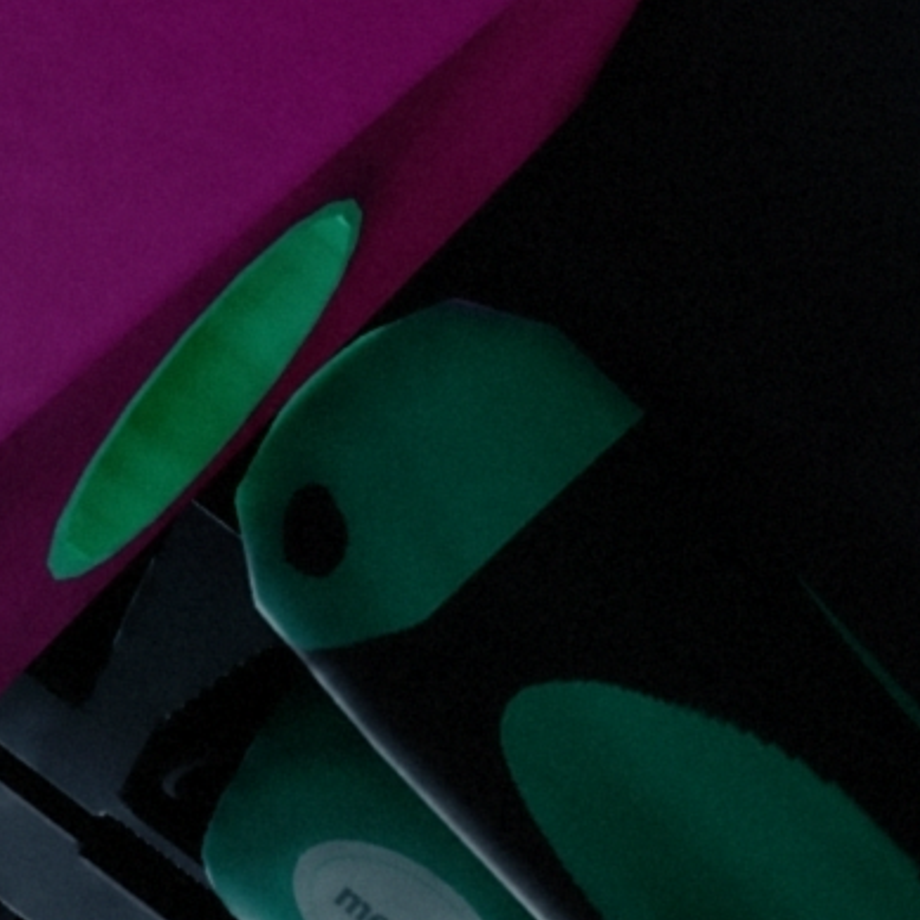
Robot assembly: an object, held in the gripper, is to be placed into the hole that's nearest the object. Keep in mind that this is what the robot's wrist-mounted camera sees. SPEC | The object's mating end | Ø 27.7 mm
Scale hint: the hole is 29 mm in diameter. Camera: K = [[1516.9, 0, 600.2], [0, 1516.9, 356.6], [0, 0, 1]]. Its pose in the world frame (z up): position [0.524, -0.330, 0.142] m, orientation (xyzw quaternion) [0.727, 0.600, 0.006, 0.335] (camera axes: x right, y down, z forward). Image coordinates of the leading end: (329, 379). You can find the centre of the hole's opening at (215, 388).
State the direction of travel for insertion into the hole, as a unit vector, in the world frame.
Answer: [-0.73, -0.68, 0.00]
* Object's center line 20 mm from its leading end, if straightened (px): (566, 557)
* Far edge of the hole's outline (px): (250, 409)
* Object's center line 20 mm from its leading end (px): (532, 596)
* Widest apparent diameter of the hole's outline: 436 px
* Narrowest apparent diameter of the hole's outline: 92 px
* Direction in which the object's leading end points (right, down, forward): [-0.69, -0.72, 0.06]
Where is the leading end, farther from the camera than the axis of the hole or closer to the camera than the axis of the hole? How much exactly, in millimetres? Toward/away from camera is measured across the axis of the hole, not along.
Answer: 2.1 mm closer
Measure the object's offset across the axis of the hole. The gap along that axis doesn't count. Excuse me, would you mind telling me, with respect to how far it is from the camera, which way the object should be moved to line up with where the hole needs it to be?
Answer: Farther from the camera
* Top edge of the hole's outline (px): (348, 221)
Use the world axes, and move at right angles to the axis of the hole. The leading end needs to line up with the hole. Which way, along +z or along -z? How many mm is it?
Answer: 2.4 mm +z
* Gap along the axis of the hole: 6.0 mm
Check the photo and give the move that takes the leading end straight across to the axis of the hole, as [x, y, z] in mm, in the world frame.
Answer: [3.4, -3.7, 2.4]
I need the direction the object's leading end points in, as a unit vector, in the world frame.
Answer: [-0.80, -0.59, -0.13]
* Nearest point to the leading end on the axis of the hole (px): (285, 442)
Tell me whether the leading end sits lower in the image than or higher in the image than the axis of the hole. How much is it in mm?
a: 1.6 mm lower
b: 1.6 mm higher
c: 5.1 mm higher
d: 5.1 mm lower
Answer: c
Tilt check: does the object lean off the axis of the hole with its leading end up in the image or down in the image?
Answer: Up
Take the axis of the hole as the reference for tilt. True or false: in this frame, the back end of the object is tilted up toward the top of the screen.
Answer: False
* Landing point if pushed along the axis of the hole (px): (257, 325)
